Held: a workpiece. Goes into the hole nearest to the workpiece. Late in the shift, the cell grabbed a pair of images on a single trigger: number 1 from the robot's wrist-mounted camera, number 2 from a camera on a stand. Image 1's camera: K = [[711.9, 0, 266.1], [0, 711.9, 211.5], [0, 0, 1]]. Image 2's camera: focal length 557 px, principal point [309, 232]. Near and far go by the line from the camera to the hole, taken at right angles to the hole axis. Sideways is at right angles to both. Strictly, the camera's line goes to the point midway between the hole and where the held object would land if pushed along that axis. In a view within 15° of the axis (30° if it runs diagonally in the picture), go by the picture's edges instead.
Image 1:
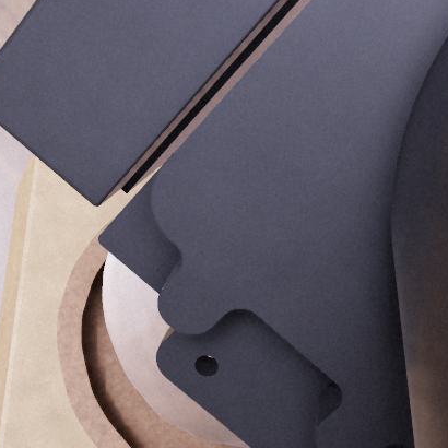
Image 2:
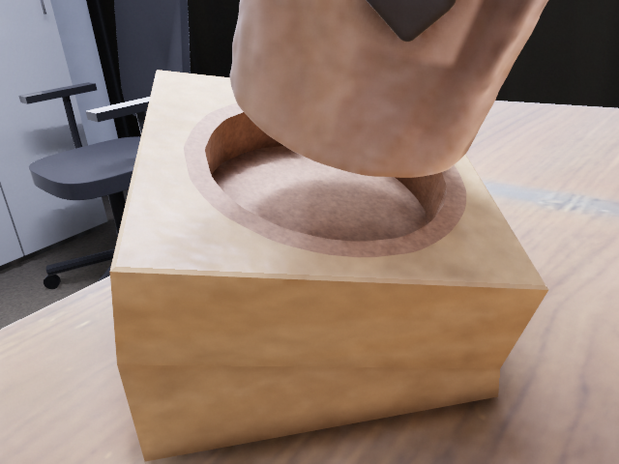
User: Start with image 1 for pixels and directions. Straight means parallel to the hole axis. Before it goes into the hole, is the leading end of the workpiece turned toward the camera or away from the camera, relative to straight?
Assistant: toward
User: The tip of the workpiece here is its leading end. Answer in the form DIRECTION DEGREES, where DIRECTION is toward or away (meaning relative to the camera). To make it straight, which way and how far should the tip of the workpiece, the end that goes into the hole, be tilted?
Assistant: away 6
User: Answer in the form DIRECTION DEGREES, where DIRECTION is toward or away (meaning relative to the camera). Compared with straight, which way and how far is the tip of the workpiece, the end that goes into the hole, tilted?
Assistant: toward 6
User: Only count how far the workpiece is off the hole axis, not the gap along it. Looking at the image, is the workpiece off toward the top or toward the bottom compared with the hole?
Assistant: It's off toward the top of the image.
